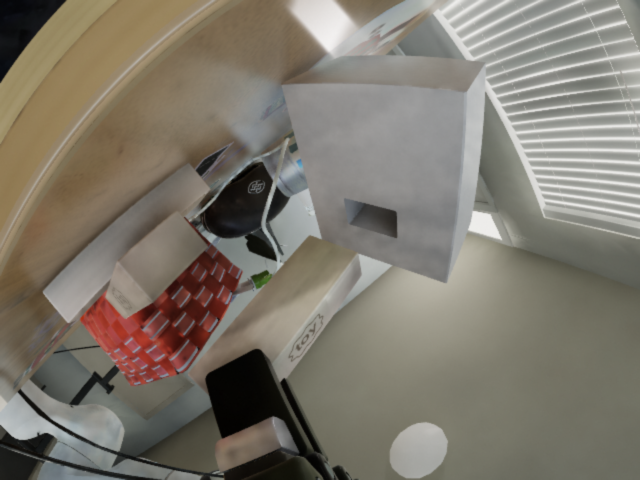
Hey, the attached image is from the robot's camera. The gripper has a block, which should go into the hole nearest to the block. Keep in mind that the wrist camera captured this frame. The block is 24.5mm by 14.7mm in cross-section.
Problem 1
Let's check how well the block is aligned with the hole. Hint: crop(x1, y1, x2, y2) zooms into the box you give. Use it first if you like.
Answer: crop(270, 170, 500, 400)
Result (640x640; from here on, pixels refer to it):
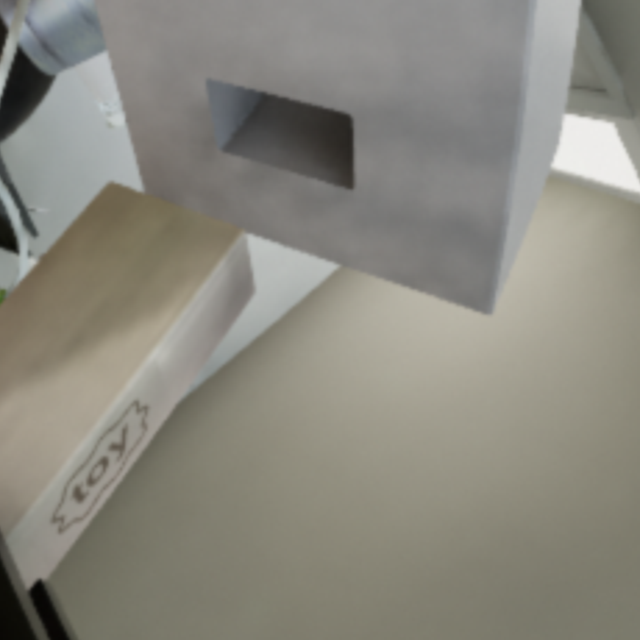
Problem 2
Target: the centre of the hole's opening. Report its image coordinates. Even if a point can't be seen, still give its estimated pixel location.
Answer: (280,133)
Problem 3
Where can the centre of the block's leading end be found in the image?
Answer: (183,235)
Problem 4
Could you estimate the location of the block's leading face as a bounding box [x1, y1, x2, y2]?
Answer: [109, 178, 257, 292]
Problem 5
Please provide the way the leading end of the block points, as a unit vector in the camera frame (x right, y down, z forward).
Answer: [0.56, -0.66, 0.50]
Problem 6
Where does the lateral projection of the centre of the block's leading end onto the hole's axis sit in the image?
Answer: (216,218)
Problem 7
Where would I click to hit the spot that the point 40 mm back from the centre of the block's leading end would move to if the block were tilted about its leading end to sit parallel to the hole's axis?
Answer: (21,438)
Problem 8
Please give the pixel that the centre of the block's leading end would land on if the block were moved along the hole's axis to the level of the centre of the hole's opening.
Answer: (246,153)
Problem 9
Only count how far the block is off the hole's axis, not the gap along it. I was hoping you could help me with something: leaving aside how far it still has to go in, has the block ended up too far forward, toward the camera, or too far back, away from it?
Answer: back
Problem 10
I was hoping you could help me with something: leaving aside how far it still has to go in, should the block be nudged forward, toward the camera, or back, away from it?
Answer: forward
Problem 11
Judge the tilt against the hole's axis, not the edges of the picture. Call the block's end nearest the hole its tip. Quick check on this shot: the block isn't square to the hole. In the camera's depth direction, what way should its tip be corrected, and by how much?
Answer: Away from the camera, 2°
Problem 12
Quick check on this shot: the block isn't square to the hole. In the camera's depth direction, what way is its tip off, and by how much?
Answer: Toward the camera, 2°
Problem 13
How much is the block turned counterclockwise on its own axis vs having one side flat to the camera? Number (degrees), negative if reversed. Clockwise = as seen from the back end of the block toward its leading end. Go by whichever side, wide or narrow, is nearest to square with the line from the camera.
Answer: 32
